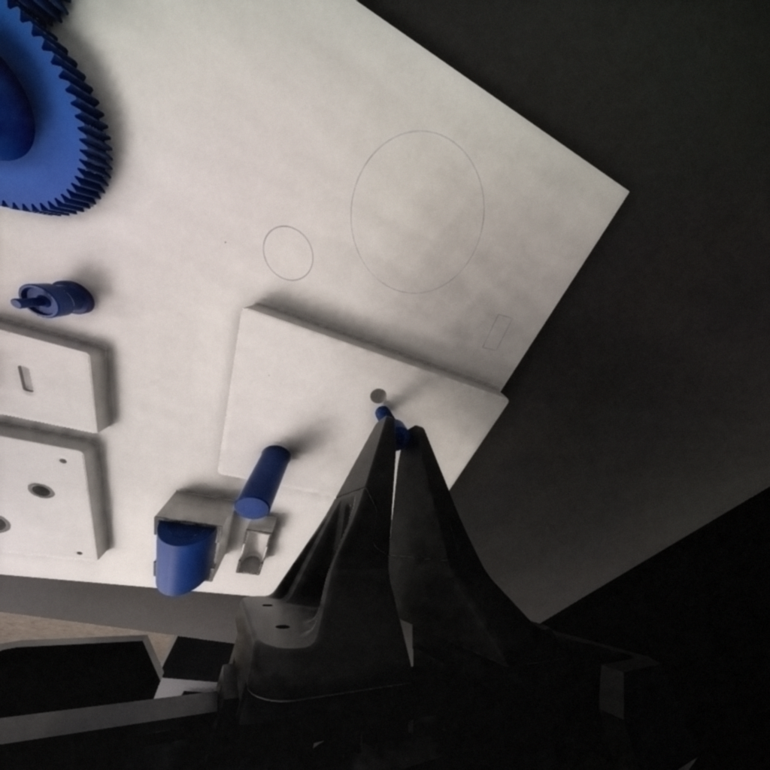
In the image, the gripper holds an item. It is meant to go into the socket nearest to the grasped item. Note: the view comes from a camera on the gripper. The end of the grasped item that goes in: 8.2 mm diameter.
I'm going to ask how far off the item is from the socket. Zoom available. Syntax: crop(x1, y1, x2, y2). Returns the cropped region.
crop(340, 340, 440, 440)
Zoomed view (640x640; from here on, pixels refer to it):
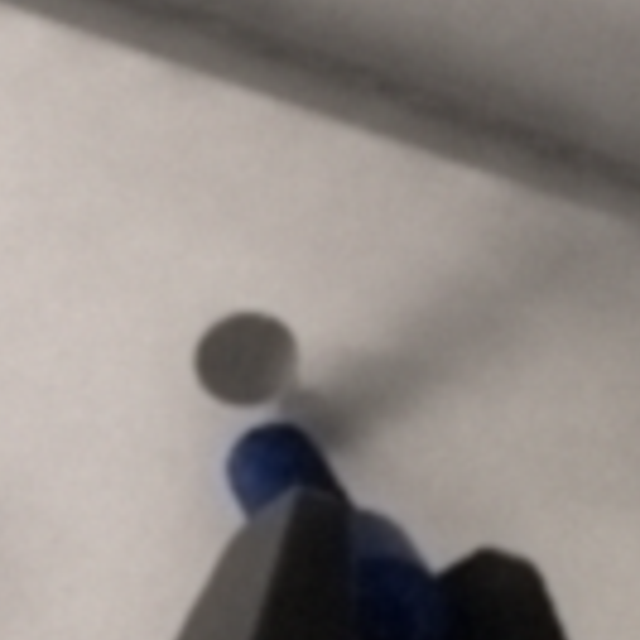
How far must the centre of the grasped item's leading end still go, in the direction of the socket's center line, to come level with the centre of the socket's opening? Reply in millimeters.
2.6 mm
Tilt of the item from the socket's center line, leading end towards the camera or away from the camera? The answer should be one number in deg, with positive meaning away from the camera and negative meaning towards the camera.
4
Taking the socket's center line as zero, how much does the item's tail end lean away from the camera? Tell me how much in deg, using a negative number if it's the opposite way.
-4
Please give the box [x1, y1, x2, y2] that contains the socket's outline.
[196, 314, 299, 405]
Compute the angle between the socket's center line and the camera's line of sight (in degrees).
29°
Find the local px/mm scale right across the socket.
11.5
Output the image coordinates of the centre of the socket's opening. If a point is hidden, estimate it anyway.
x=248, y=360
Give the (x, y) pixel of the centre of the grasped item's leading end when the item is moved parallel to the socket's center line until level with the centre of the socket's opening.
x=267, y=445
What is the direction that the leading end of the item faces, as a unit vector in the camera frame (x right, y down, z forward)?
[-0.26, -0.33, 0.91]
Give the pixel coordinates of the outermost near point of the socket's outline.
x=241, y=314
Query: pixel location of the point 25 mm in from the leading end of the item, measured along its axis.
x=355, y=609
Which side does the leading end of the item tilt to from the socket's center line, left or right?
Left
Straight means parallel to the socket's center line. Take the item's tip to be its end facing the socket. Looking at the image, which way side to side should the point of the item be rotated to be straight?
Right
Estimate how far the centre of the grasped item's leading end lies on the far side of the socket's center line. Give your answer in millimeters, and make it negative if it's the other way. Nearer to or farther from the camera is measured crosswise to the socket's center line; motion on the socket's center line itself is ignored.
8.8
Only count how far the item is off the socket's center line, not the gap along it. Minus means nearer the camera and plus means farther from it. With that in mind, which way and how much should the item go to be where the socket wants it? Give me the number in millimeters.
-8.8 mm
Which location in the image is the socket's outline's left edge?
x=196, y=368
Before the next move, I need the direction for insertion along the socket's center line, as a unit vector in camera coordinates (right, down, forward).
[-0.09, -0.43, 0.90]
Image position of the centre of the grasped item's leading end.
x=269, y=461
